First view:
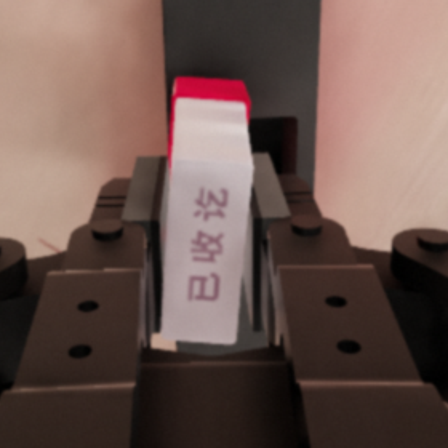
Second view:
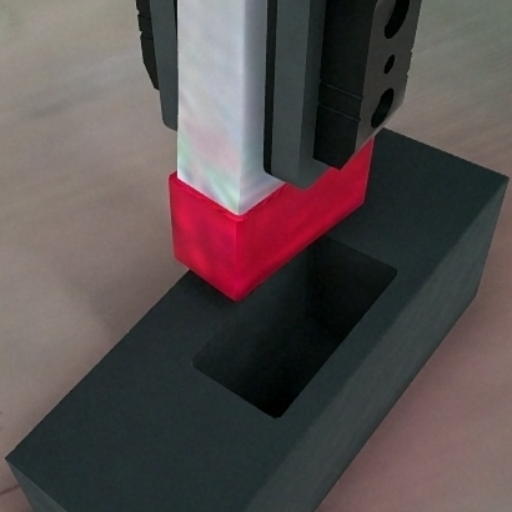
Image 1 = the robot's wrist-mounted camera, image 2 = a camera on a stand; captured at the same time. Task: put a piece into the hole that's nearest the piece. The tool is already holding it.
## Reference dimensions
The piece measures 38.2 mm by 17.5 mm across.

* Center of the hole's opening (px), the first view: (258, 189)
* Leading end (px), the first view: (203, 150)
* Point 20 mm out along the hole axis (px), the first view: (266, 223)
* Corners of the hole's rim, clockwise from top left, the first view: (221, 118), (297, 116), (294, 254), (222, 256)
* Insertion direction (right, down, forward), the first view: [0.02, -0.36, 0.93]
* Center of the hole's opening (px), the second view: (296, 316)
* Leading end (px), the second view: (270, 229)
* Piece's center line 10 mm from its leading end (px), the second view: (272, 191)
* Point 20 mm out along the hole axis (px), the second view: (297, 247)
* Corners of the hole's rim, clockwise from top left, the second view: (311, 227), (400, 271), (277, 421), (187, 363)
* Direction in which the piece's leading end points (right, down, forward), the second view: [0.10, 0.71, 0.70]
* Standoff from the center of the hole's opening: 3.4 mm
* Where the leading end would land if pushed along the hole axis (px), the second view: (270, 240)
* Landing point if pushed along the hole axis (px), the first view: (202, 146)
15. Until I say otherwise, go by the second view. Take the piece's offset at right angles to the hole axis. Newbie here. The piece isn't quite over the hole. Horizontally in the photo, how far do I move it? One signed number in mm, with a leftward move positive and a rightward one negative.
-4.8 mm
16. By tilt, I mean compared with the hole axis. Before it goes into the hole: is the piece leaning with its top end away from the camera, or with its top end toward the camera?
away
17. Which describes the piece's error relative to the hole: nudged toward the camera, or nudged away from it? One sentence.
It's nudged away from the camera.
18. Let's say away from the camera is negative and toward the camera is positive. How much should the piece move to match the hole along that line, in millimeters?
+18.7 mm
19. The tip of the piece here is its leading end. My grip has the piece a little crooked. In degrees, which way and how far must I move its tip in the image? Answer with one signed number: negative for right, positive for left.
-3°
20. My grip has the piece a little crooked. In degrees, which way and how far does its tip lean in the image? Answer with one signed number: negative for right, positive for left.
3°
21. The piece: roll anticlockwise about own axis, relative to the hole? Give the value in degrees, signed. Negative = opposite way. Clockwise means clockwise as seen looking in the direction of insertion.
-6
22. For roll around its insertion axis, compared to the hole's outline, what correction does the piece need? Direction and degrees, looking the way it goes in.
Counterclockwise 6°
